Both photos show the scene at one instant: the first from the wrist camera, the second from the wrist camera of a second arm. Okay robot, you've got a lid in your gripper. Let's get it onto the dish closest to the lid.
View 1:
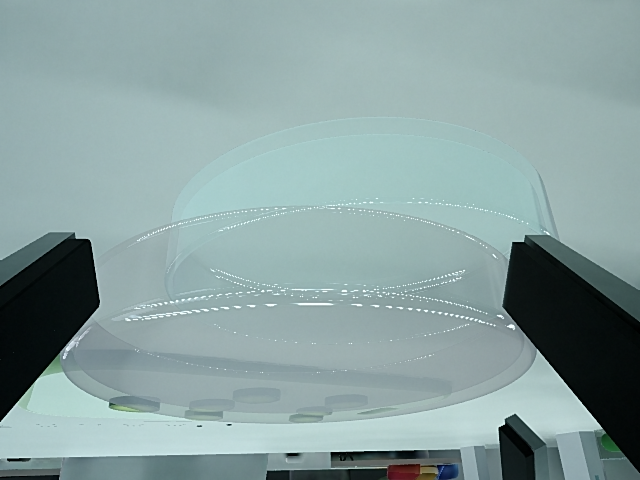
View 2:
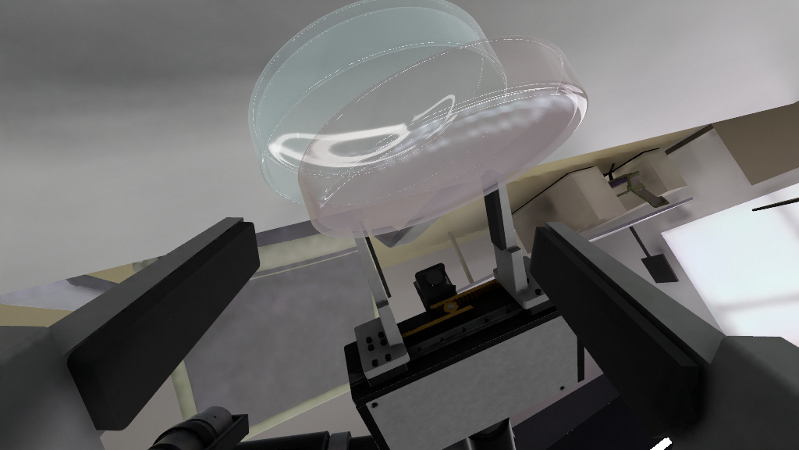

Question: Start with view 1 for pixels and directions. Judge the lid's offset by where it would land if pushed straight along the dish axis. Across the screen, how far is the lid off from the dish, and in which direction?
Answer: 15 mm to the left
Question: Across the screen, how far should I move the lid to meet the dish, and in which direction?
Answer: 15 mm to the right
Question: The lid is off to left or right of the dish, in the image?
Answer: Left
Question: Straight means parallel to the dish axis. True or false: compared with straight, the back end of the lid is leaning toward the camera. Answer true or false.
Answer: true
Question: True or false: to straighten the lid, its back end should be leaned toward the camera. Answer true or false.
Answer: false
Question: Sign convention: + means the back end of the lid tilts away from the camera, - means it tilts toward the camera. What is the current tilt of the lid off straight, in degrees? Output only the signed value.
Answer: -3
